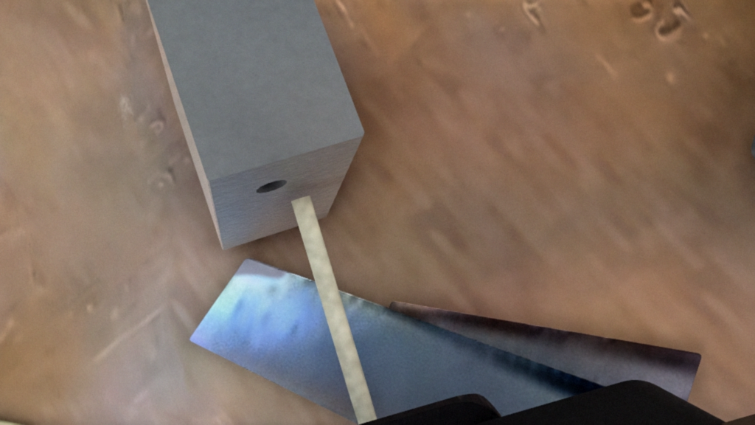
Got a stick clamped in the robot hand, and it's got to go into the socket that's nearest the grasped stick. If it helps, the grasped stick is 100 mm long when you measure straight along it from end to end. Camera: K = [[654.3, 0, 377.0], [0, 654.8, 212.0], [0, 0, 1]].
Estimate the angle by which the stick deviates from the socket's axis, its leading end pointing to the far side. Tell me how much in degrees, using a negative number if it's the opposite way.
-10

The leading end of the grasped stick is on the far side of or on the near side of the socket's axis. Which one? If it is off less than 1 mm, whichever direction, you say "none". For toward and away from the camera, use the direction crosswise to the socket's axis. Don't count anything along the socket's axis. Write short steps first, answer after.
Leading end at [300, 198], socket at [271, 186]
Gap along the axis ≈ 2.4 mm
Pushed straight in, it lands at [297, 189]
Its miss has a component of 10.9 px to the far side
Scale that way ≈ 1.08 px/mm
Offset = 10.9 / 1.08 = 10.1 mm
So: Far side

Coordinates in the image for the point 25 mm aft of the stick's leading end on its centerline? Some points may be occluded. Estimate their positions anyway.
[330, 297]

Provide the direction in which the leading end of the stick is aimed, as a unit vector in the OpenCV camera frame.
[-0.29, -0.96, 0.00]

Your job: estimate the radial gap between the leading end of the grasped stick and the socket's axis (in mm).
11.5

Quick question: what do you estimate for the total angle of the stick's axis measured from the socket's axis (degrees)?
10
